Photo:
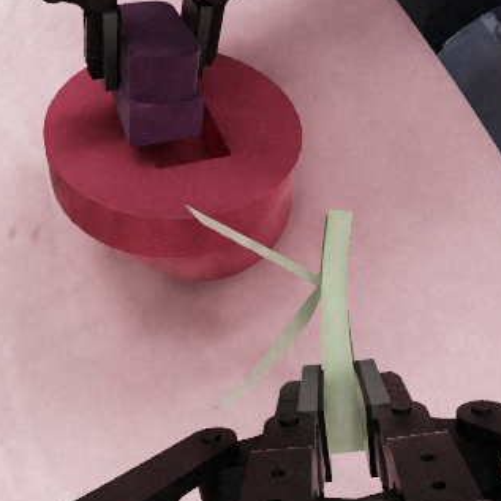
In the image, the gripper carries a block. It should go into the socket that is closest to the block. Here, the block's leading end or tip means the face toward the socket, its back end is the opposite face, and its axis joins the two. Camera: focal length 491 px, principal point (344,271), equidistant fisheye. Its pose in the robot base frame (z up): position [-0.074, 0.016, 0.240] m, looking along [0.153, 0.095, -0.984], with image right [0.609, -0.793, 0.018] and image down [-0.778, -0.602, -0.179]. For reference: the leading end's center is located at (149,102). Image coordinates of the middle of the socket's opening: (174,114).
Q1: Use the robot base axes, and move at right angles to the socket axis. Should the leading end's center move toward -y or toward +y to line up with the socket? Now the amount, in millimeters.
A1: -y, 8.3 mm

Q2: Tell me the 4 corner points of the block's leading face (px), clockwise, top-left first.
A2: (106,75), (165,67), (201,135), (130,147)

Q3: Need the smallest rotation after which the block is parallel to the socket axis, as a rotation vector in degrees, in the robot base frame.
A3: [5, -3, -3]

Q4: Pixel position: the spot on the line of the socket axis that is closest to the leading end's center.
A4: (175,103)

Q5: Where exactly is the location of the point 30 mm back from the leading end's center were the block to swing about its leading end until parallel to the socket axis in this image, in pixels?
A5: (153,48)

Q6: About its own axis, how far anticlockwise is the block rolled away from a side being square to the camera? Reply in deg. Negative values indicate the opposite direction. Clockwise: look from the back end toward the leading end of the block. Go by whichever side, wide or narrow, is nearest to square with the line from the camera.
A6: 14

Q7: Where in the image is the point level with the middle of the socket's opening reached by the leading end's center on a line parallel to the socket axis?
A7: (148,114)

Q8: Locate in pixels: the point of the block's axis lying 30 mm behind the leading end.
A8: (152,44)

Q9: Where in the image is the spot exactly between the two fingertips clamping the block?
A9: (149,63)

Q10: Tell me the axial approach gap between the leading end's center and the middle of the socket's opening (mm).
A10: 7.0 mm

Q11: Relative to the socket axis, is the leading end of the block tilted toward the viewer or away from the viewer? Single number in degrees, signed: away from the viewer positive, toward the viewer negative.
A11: -6

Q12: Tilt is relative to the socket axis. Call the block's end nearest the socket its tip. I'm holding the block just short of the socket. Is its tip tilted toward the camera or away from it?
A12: Toward the camera.

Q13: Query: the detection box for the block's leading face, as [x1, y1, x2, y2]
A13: [106, 67, 201, 147]

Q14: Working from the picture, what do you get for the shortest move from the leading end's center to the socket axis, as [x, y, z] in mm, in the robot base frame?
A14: [8.0, -8.3, -4.5]

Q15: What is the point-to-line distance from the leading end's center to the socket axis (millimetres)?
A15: 12.4 mm

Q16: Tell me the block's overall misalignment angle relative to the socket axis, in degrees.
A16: 6°
